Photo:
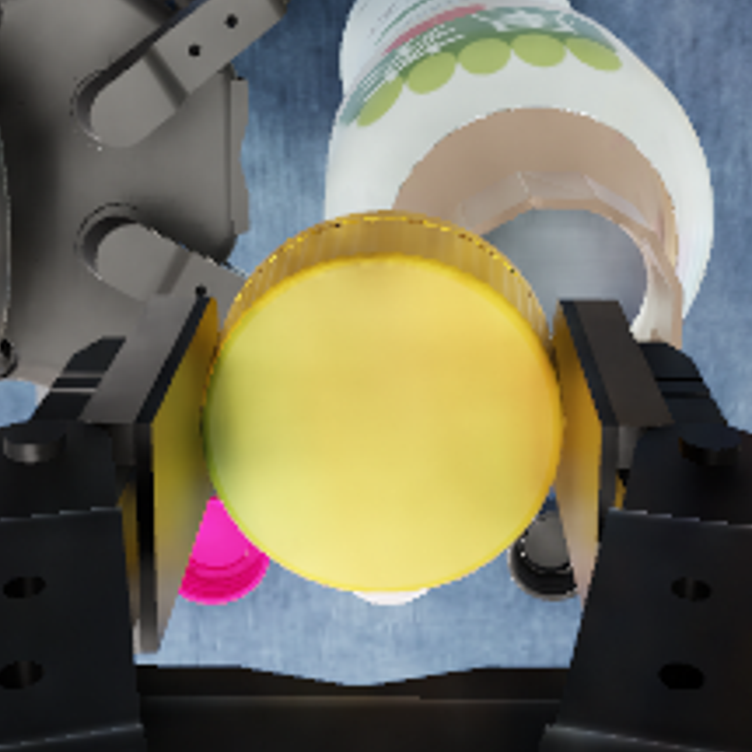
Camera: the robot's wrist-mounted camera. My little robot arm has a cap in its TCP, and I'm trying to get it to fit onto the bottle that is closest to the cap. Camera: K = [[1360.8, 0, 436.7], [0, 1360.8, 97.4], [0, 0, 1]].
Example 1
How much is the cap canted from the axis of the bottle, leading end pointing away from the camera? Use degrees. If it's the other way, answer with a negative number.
+1.2
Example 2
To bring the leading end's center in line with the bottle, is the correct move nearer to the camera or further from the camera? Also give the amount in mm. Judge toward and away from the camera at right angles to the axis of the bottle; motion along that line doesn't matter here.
Further, 5 mm
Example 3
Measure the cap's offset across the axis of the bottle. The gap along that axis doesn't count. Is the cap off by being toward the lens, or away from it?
Toward the lens, 5 mm.
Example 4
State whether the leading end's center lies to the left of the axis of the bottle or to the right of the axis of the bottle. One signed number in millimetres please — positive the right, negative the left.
-22
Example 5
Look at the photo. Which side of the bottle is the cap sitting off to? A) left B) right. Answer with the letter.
A
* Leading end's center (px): (386,370)
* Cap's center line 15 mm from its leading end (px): (382,424)
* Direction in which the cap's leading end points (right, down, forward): [-0.01, -0.18, 0.98]
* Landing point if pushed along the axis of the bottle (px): (383,324)
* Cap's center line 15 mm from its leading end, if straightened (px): (391,425)
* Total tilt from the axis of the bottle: 3.5 deg
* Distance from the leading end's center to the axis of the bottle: 23 mm
